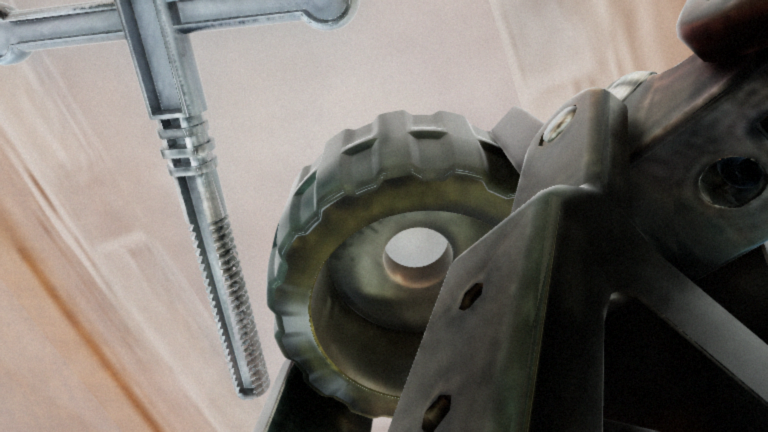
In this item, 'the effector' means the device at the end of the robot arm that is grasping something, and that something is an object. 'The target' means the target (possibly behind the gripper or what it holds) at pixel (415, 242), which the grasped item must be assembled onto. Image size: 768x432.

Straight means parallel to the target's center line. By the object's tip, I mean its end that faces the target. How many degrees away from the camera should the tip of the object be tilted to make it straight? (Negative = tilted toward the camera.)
4.1°

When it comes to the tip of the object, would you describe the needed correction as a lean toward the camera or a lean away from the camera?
Away

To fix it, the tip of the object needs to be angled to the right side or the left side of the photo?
It needs to be angled to the right side.

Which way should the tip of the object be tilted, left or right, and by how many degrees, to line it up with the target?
Right, 5.2 degrees

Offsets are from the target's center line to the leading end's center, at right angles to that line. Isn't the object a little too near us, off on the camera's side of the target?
Yes

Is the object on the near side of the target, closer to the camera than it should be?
Yes

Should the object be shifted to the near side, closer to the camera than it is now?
No
